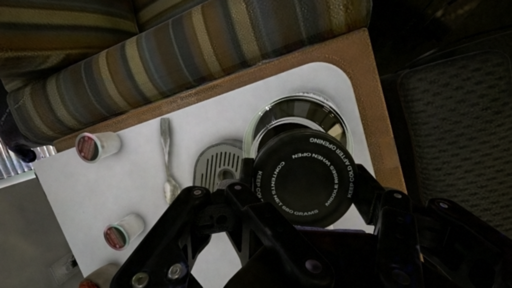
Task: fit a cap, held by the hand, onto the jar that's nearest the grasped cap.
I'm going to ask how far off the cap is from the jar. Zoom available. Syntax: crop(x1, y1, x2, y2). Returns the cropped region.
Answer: crop(180, 50, 400, 270)
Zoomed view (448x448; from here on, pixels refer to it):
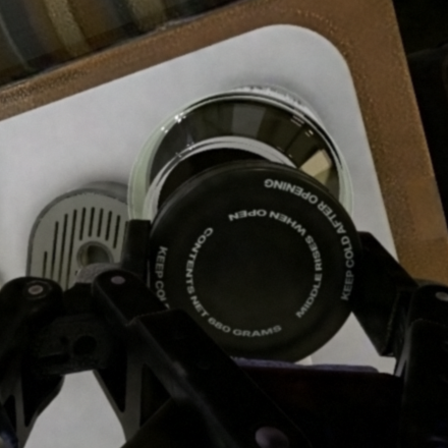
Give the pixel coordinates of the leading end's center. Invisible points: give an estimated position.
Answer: [248, 263]
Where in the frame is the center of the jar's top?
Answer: [225, 228]
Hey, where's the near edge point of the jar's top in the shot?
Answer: [249, 143]
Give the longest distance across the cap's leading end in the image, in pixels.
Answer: 213 px
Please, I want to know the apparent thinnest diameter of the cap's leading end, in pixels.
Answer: 197 px
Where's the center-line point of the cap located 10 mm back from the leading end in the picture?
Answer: [254, 275]
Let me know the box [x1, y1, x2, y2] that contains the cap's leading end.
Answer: [142, 159, 354, 358]
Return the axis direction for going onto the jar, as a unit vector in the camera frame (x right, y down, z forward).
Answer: [0.24, -0.22, 0.94]
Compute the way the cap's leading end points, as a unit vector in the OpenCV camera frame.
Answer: [0.00, -0.23, 0.97]
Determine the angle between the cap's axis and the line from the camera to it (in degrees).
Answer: 23.5°
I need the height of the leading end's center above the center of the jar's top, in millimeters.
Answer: 14 mm
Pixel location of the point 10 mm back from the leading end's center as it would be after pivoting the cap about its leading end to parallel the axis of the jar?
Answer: [246, 275]
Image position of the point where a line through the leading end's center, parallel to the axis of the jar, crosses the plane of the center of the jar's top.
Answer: [251, 249]
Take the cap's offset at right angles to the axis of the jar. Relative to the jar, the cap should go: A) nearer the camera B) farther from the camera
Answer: A
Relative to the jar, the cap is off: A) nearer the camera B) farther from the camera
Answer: B
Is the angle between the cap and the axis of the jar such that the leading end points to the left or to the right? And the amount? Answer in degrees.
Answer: Left, 13.6°
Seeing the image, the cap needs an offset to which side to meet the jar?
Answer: The left
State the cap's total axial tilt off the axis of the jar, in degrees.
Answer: 14.0°
